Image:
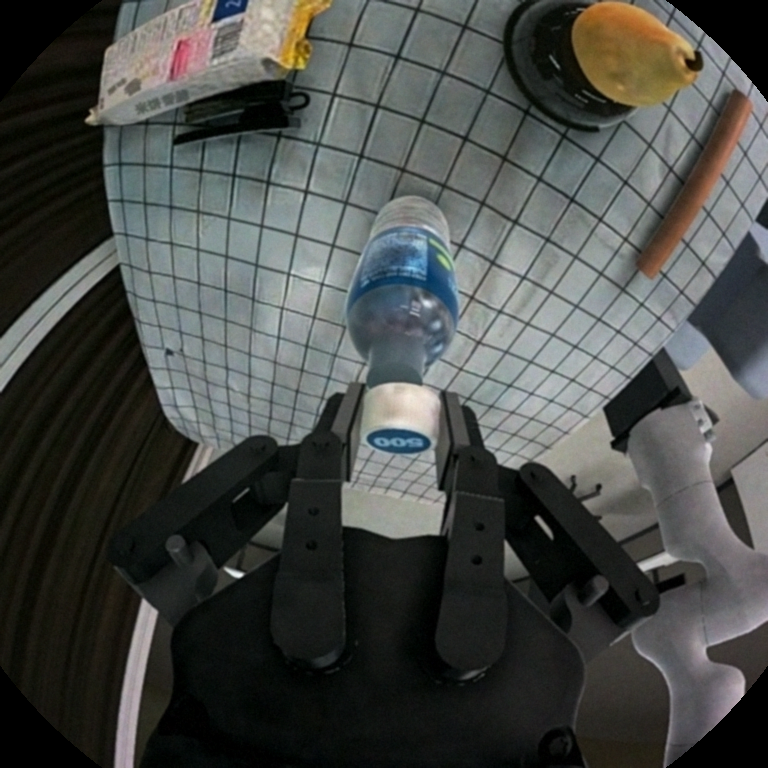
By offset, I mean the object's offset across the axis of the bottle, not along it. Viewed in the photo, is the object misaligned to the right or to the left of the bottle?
Right
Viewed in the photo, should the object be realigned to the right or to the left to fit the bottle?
Left
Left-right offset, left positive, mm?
-4.1 mm
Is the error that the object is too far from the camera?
No
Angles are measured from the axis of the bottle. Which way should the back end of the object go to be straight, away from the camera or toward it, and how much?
Toward the camera, 10 degrees.
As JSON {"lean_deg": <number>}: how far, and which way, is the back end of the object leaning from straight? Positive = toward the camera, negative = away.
{"lean_deg": -10}
